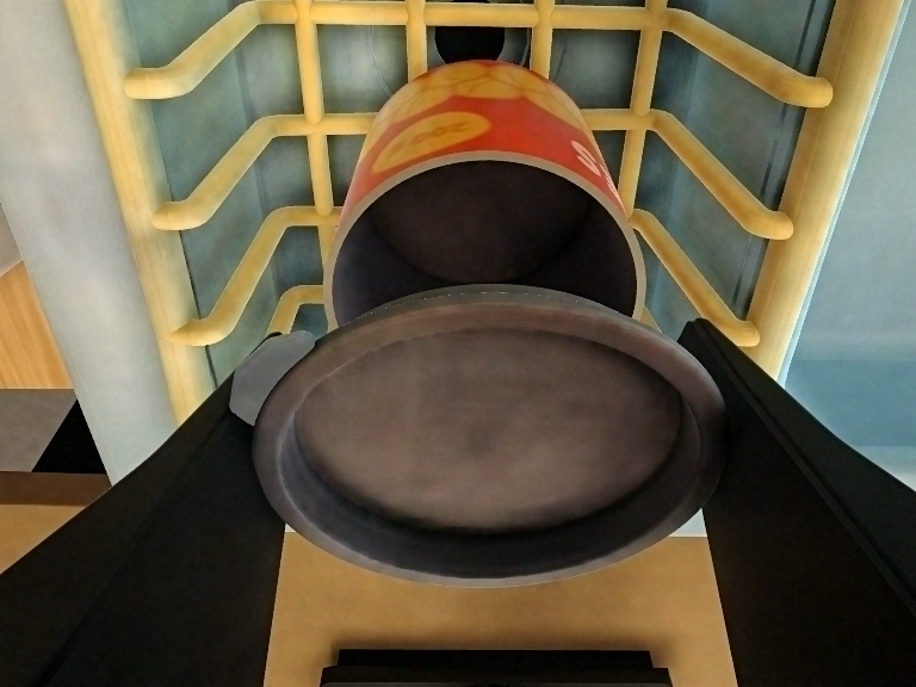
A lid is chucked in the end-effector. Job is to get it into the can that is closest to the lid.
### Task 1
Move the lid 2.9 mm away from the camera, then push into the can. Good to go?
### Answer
Not yet. Tilt the lid's back end 8° toward the camera, pivoting on its leading end. Then make that move, and slide it straight in.
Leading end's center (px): [487, 430]
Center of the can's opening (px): [483, 302]
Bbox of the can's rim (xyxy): [332, 157, 636, 415]
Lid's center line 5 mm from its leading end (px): [488, 457]
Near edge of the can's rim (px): [476, 157]
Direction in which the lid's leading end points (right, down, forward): [-0.01, -0.70, 0.71]
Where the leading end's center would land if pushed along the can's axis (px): [480, 289]
